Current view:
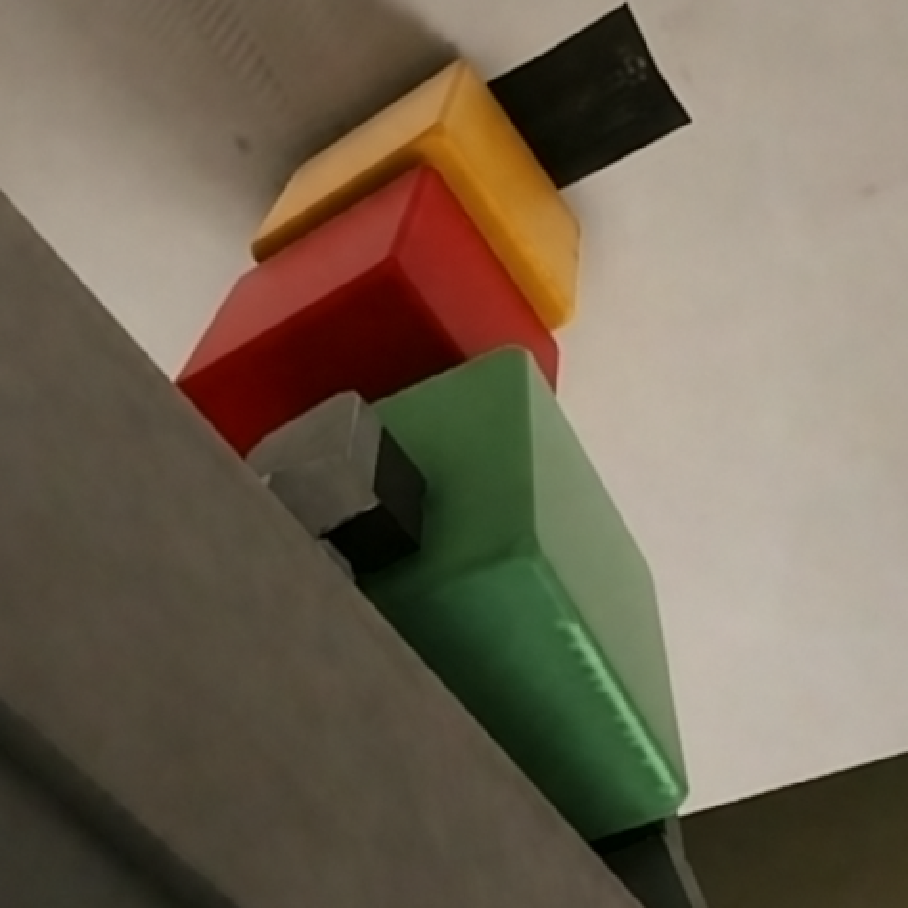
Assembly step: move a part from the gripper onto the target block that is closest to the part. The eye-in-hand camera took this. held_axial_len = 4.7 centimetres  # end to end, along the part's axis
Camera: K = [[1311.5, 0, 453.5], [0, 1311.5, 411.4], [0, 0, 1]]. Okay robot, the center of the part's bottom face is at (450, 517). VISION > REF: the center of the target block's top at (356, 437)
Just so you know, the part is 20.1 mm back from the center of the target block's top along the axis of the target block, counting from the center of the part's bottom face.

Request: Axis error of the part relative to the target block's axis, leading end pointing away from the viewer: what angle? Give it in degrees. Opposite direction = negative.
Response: 0.0
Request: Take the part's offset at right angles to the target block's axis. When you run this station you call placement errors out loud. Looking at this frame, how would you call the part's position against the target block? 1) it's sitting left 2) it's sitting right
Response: 2
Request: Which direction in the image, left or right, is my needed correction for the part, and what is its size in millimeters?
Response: Left, 17.5 mm
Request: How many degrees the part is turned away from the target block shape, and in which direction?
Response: 6.9° clockwise
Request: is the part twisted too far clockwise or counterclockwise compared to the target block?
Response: clockwise
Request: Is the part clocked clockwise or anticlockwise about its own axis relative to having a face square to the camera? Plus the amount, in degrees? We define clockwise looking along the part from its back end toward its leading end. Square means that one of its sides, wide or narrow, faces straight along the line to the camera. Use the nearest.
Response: Anticlockwise, 29.5°
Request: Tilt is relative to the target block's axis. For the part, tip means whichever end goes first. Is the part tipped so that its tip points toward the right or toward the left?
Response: Its tip points toward the left.
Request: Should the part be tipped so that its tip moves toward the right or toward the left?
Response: Its tip should move toward the right.
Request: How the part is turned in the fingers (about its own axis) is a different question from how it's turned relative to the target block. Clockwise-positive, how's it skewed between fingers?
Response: +6.6°
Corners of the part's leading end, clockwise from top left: (234, 460), (522, 333), (655, 572), (389, 673)
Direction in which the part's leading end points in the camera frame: [0.02, -0.53, 0.85]
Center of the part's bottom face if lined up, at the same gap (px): (333, 506)
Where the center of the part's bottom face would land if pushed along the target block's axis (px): (464, 447)
